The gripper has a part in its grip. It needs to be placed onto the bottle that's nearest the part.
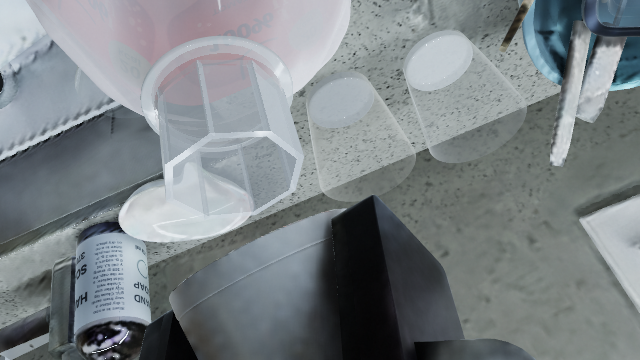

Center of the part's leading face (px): [263, 254]
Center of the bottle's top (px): [235, 178]
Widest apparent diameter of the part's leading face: 203 px
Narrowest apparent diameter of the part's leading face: 32 px
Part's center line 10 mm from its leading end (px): [289, 310]
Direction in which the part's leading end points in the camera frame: [-0.44, -0.87, 0.23]
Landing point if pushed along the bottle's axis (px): [243, 161]
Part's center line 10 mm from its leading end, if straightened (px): [275, 309]

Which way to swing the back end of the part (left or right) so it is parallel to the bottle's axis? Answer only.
Left

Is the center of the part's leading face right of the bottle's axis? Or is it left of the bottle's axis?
Right

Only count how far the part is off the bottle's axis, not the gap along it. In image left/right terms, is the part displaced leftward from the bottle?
No

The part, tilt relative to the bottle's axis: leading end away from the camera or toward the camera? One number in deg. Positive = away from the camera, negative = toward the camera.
-20

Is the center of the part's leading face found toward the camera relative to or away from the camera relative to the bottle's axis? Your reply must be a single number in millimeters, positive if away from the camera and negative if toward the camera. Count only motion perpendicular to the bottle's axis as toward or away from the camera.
-5
